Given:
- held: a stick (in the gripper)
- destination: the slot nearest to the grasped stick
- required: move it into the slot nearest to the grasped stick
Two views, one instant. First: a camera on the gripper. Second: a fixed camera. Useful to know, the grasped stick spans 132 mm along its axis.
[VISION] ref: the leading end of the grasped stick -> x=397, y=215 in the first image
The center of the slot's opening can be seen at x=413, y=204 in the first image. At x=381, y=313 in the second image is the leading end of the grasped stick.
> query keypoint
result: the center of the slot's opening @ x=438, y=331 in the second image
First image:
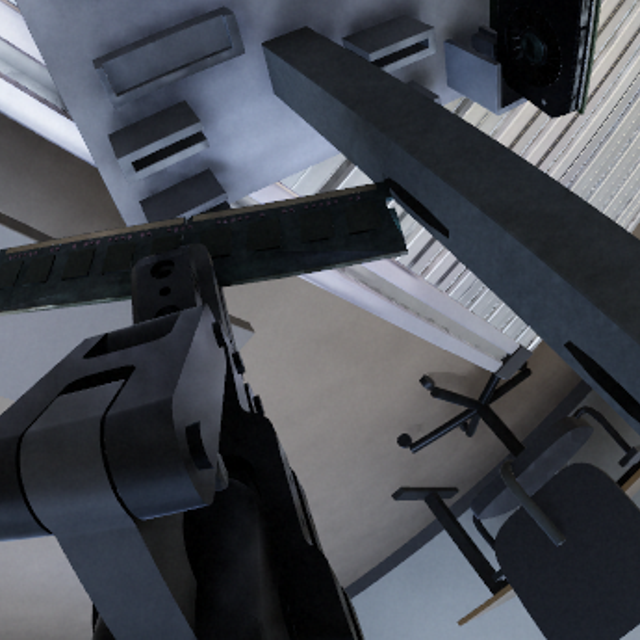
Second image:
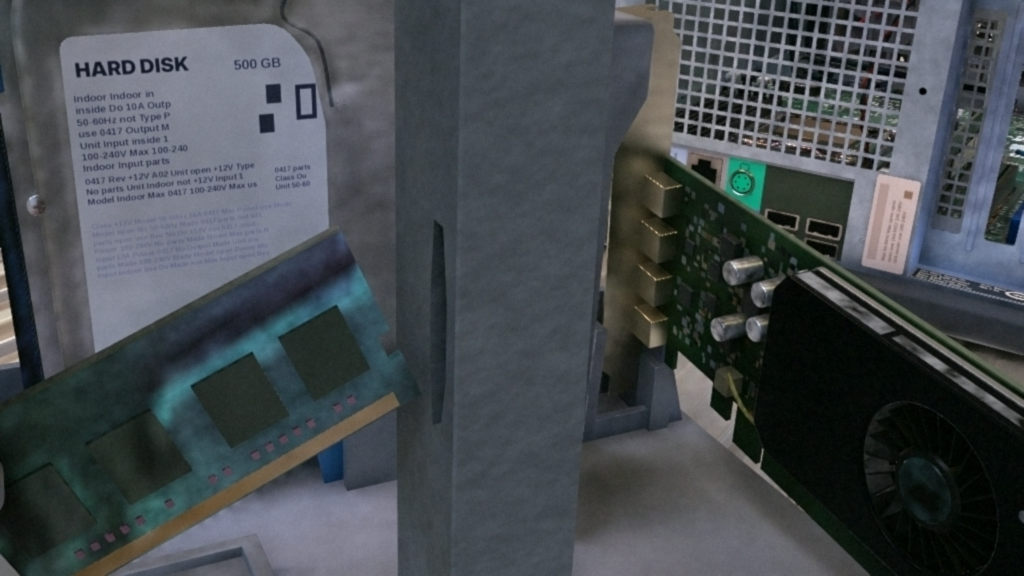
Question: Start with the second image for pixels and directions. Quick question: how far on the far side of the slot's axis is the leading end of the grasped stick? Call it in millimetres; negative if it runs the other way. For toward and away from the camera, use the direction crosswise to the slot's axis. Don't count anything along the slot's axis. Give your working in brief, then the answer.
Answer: The second image: leading end at x=381, y=313, slot at x=438, y=331
The first image: leading end at x=397, y=215, slot at x=413, y=204
Let g be the gap along the axis, d the offset away from the second image's camera, and s the offset downward in the second image
s ≈ -4.0 mm
In the second image it looks 7.5 mm out along the axis: 0.94 g + 0.34 d = 7.5
In the first image it looks 0.5 mm across the axis (down is positive): -0.95 d - 0.32 s = 0.5
Solving: g = 7.7 mm, d = 0.8 mm
Answer: 0.8

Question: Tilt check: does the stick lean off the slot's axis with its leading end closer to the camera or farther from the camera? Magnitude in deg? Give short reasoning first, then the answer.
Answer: If it were straight, the stick would be seen about 73° from end-on
It's seen about 85° from end-on
Its rear end leans 85 - 73 = 12° farther from the camera, so its leading end points closer to the camera
Answer: 12° closer

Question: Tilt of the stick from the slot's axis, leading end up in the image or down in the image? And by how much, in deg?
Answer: 20° up
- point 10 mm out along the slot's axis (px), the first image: x=385, y=219
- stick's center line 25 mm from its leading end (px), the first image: x=309, y=230
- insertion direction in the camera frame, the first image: [0.88, -0.42, 0.22]
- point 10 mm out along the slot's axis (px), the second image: x=372, y=342
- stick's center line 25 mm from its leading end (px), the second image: x=222, y=401
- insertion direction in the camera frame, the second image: [0.90, -0.14, 0.41]
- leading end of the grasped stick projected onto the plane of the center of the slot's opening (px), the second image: x=431, y=305
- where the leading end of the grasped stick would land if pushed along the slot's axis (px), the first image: x=419, y=203

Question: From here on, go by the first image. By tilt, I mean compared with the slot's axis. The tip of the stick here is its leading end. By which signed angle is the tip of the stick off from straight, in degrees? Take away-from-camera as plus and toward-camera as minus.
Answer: -16°
